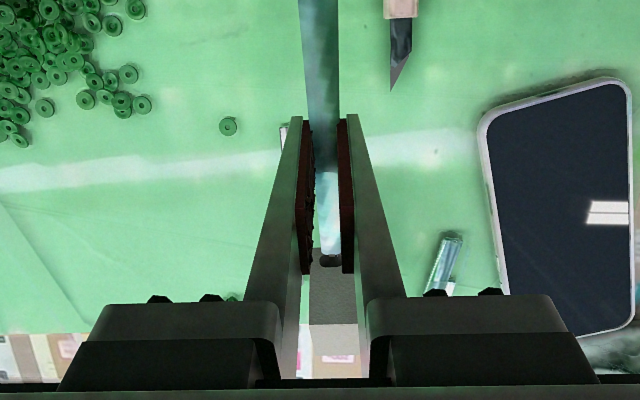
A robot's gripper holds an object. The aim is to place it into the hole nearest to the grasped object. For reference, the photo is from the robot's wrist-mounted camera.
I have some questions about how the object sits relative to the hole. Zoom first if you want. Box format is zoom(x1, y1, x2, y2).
zoom(280, 190, 380, 290)
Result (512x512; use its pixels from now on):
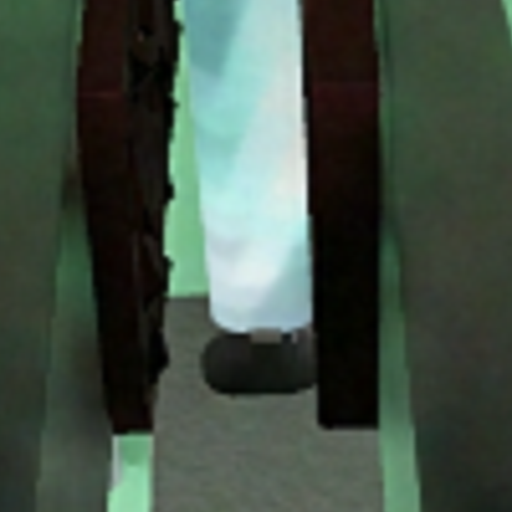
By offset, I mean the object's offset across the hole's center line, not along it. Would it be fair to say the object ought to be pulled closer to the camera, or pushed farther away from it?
pushed
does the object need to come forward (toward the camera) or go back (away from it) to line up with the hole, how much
back, 3 mm
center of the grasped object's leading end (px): [264, 312]
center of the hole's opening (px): [262, 362]
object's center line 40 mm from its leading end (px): [248, 29]
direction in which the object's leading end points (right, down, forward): [0.05, 0.60, 0.80]
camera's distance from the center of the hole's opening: 19.2 cm
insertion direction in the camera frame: [0.06, 0.60, 0.80]
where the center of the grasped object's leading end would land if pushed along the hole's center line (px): [269, 387]
